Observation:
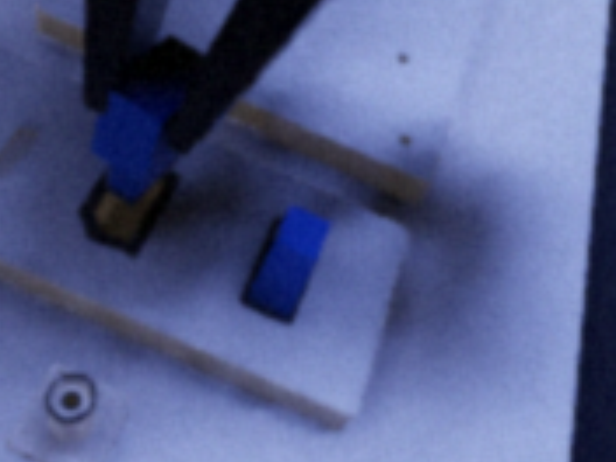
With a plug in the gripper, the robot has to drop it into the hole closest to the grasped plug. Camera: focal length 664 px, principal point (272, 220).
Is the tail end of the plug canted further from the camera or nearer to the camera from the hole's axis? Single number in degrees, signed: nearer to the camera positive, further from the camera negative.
-7.4
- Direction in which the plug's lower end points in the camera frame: [-0.33, 0.60, 0.73]
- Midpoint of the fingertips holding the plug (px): (148, 132)

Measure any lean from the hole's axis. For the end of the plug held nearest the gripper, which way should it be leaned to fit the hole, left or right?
left

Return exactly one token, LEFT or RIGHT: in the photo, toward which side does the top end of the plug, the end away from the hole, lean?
RIGHT
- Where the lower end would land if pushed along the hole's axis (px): (136, 201)

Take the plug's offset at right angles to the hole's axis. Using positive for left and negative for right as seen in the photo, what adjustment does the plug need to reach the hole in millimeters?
+2 mm

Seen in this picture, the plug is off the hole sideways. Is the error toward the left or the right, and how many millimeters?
Toward the right, 2 mm
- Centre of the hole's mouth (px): (129, 200)

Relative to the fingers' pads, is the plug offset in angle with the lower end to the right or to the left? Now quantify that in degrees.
0.2° right
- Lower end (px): (139, 174)
